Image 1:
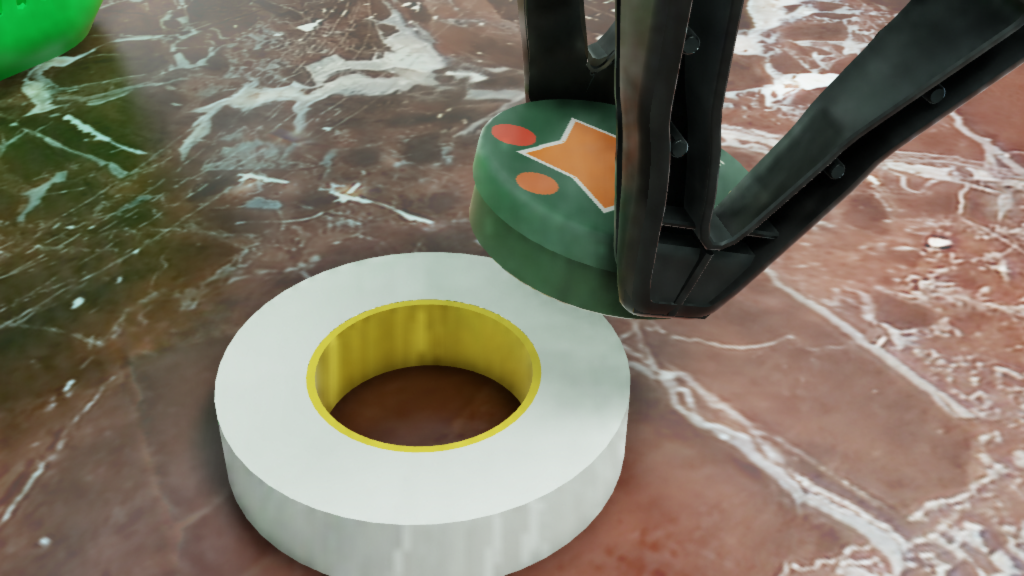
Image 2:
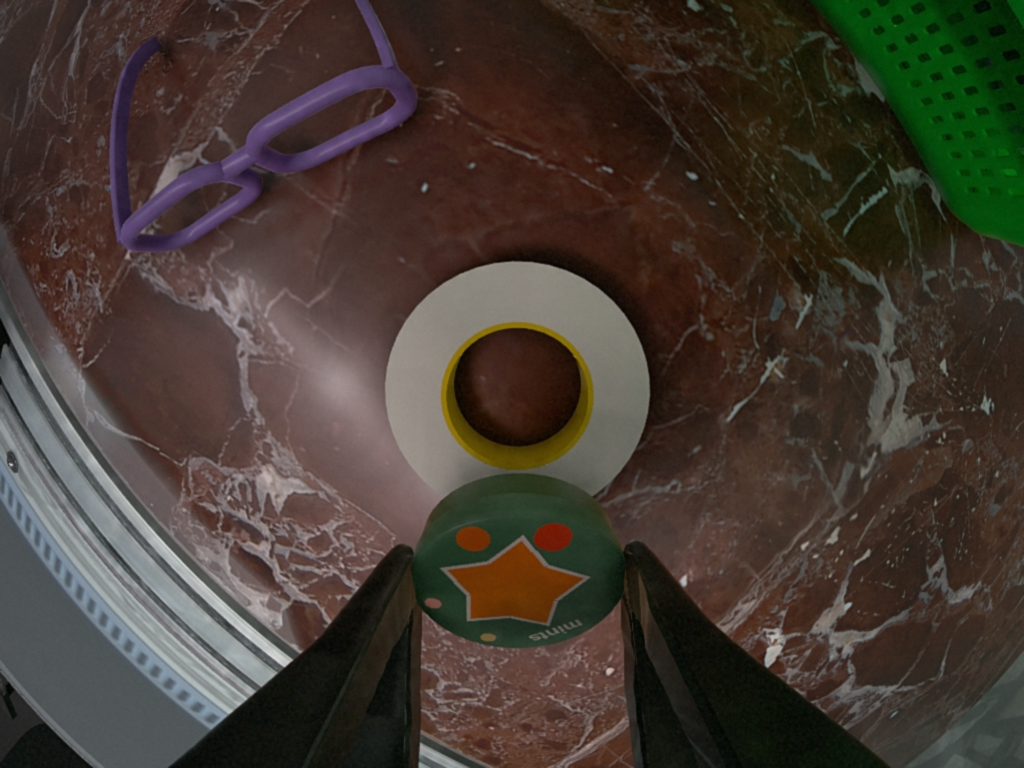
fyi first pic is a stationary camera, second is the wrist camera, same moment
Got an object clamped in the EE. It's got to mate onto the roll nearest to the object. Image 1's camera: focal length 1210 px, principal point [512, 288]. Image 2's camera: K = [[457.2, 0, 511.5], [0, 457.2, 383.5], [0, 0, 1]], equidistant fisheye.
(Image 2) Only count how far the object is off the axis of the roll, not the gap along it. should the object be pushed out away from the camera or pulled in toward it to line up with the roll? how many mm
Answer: pulled in toward the camera, 30.9 mm

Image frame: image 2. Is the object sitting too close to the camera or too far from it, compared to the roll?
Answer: Too far

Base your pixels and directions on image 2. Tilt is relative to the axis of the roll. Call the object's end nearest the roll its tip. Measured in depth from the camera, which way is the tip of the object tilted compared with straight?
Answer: Toward the camera

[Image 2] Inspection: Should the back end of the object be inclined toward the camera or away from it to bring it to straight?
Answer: The back end should be inclined 12° toward the camera.

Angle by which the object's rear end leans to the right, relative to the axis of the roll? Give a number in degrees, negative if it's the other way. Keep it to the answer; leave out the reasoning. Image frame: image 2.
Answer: 1
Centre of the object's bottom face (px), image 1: [601, 242]
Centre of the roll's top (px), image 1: [424, 369]
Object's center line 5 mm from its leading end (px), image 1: [609, 217]
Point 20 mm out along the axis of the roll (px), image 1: [420, 277]
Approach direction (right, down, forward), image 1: [-0.01, 0.80, 0.60]
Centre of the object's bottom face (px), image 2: [518, 546]
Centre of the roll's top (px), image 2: [517, 399]
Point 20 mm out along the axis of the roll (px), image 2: [516, 421]
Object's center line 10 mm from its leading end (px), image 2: [518, 577]
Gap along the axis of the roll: 22.8 mm
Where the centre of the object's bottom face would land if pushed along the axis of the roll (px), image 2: [518, 503]
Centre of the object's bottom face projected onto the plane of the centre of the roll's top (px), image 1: [594, 347]

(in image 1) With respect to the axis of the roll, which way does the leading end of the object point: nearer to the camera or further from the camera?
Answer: Nearer

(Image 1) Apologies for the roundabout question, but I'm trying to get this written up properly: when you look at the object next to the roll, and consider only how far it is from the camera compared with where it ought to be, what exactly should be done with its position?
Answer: Move it closer to the camera
